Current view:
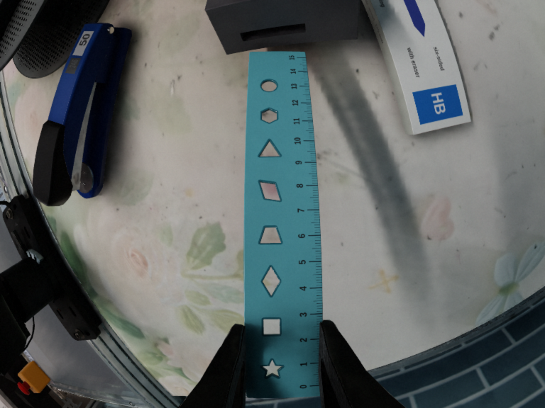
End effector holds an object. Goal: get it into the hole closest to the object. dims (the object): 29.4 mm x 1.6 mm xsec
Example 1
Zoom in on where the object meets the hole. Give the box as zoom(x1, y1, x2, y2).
zoom(120, 0, 390, 270)
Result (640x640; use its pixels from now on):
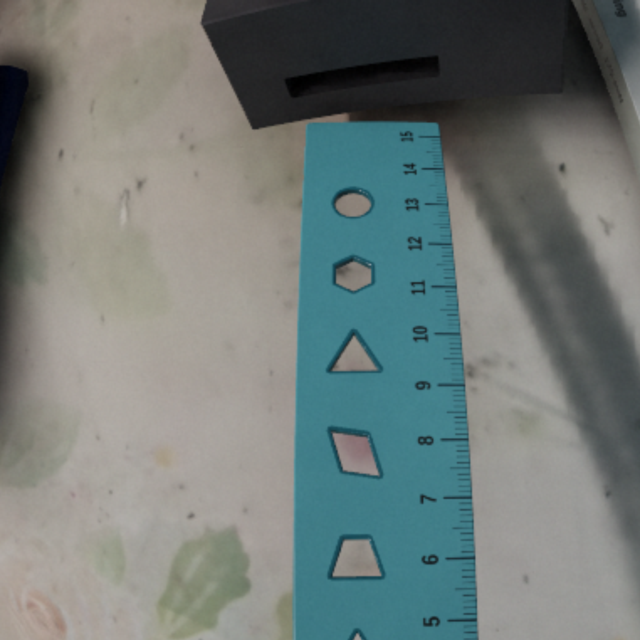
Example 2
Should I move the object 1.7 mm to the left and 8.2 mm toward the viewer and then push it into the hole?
No. Twist the object 11 degrees anticlockwise, as seen from its rear end. Then make that move, and slide it straight in.
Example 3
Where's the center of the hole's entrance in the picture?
(362, 75)
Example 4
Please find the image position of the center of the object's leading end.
(372, 123)
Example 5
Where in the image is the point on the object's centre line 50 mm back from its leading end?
(378, 312)
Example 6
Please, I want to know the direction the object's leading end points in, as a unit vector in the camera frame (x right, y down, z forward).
[-0.01, -0.97, 0.25]
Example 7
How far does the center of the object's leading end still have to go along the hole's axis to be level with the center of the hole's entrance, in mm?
7.8 mm
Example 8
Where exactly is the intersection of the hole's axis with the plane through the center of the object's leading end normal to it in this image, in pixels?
(363, 97)
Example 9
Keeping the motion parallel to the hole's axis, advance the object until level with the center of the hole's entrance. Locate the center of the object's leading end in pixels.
(371, 101)
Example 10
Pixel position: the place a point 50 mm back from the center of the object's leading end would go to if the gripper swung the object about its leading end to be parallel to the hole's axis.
(381, 312)
